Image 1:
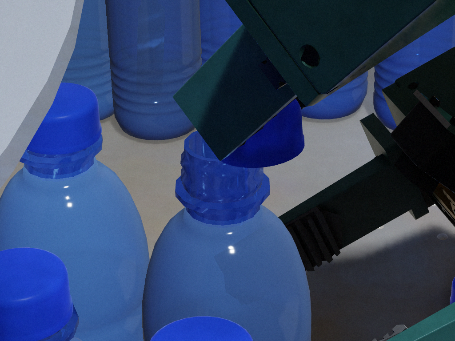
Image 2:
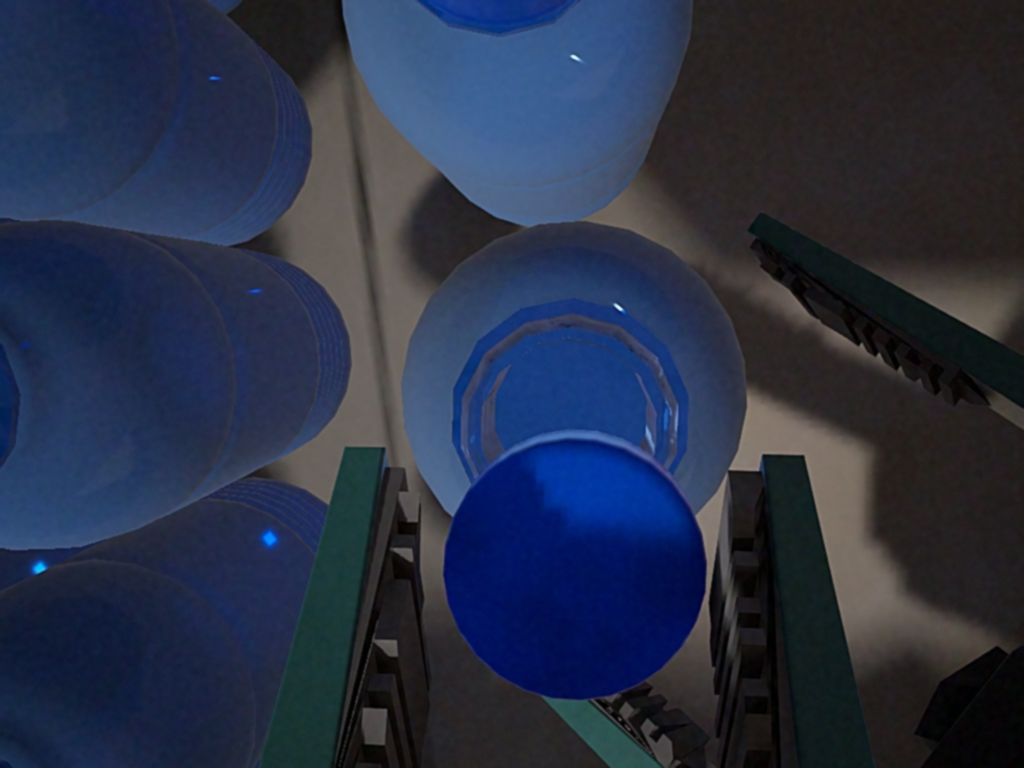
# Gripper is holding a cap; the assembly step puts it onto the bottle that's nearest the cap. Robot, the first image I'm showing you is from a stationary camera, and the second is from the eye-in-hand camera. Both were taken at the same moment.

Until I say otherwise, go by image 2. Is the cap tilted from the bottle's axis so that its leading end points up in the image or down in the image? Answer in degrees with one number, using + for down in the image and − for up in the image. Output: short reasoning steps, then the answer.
Leading end at (575,554)
10 mm back along its center line: (574,566)
If it were straight, that would be at (574,572)
The difference has a component of 6.0 px up in the image
At about 9.11 px/mm, that's 6.0 / 9.11 = 0.7 mm
Its tail end leans asin(0.7 / 10) = 4° that way, so its leading end points down in the image
Answer: 4
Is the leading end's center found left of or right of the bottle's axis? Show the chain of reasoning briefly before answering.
Leading end at (575,554), bottle at (568,429)
Gap along the axis ≈ 2.8 mm
Pushed straight on, it lands at (575,549)
Its miss has a component of 7.4 px right
Scale that way ≈ 8.44 px/mm
Offset = 7.4 / 8.44 = 0.9 mm
Answer: Right
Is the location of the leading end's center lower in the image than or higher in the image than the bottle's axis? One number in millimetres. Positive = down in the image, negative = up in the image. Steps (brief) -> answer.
Leading end at (575,554), bottle at (568,429)
Gap along the axis ≈ 2.8 mm
Pushed straight on, it lands at (575,549)
Its miss has a component of 119.7 px down in the image
Scale that way ≈ 8.37 px/mm
Offset = 119.7 / 8.37 = 14.3 mm
Answer: 14.3
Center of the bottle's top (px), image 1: (221,143)
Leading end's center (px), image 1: (258,146)
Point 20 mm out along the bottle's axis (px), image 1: (219,87)
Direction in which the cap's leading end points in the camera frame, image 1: [0.08, 0.88, 0.46]
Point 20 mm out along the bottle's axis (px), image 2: (565,449)
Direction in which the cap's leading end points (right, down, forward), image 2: [0.06, 0.01, 1.00]
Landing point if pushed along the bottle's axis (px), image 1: (258,154)
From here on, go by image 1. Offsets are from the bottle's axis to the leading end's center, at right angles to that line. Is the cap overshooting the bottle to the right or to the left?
right
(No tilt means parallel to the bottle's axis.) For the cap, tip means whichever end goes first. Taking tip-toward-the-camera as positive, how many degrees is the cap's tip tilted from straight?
2 degrees
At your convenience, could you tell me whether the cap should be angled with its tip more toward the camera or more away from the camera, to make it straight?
Away
